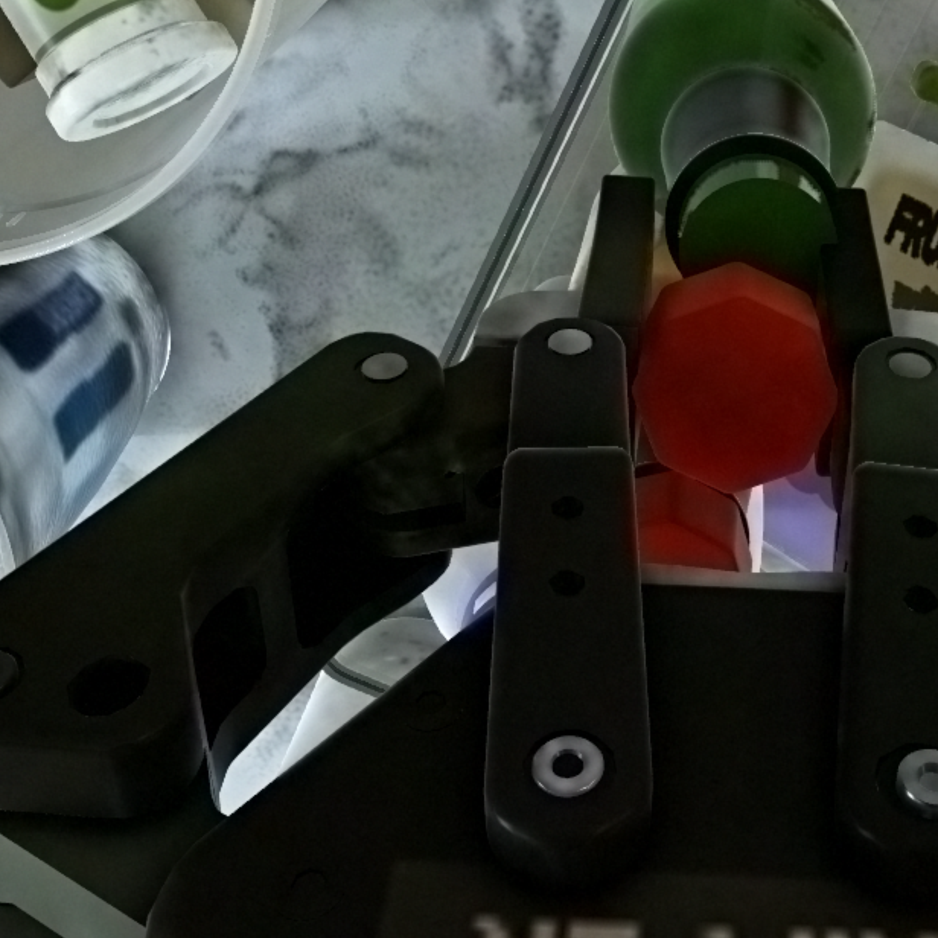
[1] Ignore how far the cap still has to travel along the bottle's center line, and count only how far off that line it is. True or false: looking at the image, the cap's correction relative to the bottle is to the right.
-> True

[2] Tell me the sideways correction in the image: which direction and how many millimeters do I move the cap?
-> Right, 4.3 mm

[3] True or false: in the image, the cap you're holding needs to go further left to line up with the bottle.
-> False

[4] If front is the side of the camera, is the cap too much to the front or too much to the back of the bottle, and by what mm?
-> Too much to the back, 11.4 mm.

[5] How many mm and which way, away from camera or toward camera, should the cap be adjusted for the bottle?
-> 11.4 mm toward the camera.

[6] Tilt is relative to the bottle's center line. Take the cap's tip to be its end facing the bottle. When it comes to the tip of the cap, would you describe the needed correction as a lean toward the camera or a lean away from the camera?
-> Toward

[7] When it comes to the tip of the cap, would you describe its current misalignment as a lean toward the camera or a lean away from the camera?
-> Away
